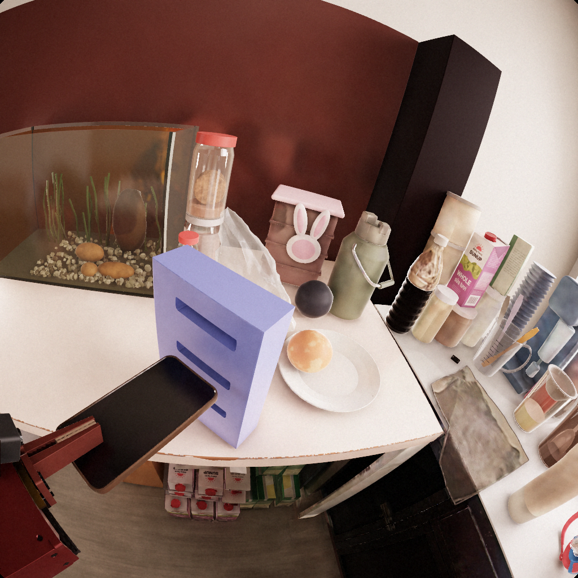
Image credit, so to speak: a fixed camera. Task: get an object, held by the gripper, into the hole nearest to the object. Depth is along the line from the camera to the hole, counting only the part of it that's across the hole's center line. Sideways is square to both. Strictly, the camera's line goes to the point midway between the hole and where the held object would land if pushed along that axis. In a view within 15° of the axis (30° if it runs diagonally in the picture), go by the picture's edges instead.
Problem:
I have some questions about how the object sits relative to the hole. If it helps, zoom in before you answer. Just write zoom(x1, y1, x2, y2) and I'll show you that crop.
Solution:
zoom(10, 290, 270, 550)
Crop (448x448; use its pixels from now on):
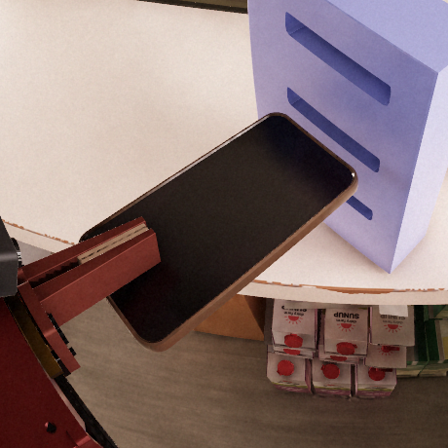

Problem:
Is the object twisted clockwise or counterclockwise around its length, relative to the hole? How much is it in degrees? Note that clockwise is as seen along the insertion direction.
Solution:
2 deg counterclockwise

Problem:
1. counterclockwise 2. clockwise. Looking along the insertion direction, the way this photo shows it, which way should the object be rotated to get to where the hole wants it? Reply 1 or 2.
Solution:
2

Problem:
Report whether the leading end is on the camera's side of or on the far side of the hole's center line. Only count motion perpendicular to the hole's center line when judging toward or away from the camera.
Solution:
camera's side

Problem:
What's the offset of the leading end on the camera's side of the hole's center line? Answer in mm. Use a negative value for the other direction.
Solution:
4.6

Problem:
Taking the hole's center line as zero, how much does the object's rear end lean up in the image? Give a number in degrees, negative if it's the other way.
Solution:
1
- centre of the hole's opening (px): (330,129)
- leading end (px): (319,144)
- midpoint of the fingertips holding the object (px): (149,240)
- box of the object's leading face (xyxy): [284, 112, 359, 177]
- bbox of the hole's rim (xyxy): [286, 85, 380, 174]
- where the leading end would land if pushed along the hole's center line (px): (336,131)
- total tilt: 1 deg
